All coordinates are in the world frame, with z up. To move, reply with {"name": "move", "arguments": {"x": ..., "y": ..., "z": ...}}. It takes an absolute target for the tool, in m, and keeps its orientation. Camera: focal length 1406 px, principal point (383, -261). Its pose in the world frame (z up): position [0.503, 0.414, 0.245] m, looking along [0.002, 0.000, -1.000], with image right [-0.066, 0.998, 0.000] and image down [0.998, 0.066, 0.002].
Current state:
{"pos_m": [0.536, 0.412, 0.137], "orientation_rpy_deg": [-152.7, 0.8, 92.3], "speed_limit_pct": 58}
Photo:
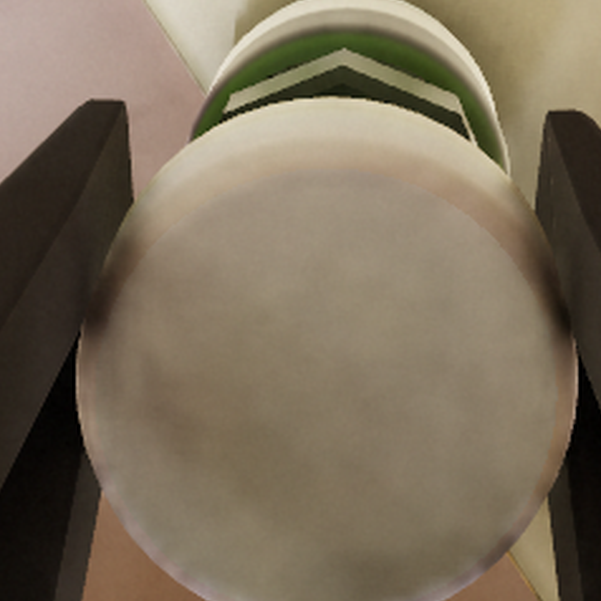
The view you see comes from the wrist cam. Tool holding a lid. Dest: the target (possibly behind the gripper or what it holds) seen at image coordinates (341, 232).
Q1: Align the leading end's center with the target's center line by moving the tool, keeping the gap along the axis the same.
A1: {"name": "move", "arguments": {"x": 0.536, "y": 0.412, "z": 0.137}}
